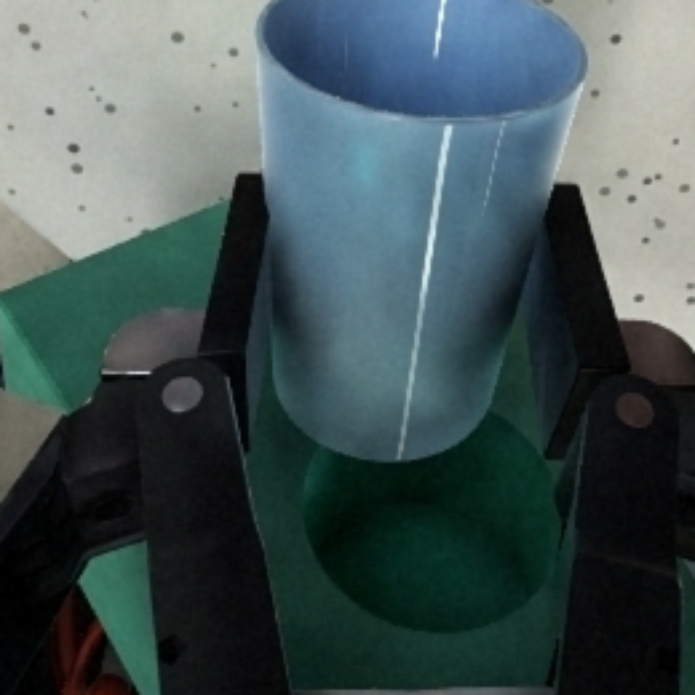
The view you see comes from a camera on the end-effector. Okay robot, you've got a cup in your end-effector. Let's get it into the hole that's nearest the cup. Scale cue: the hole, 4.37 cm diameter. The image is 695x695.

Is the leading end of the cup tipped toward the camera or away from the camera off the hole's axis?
toward
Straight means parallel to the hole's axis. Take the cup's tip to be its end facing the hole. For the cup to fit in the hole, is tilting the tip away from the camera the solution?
Yes
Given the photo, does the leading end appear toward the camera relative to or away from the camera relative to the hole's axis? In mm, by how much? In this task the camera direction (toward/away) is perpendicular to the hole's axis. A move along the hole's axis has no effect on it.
away, 13 mm
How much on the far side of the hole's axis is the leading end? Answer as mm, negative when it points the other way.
13
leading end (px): (383, 374)
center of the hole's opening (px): (433, 499)
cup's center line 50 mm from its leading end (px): (412, 127)
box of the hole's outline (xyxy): [303, 393, 561, 632]
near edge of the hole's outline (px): (418, 630)
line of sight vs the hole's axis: 36°
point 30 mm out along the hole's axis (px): (454, 374)
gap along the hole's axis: 13 mm
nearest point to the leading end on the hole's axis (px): (442, 446)
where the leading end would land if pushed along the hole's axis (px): (377, 426)
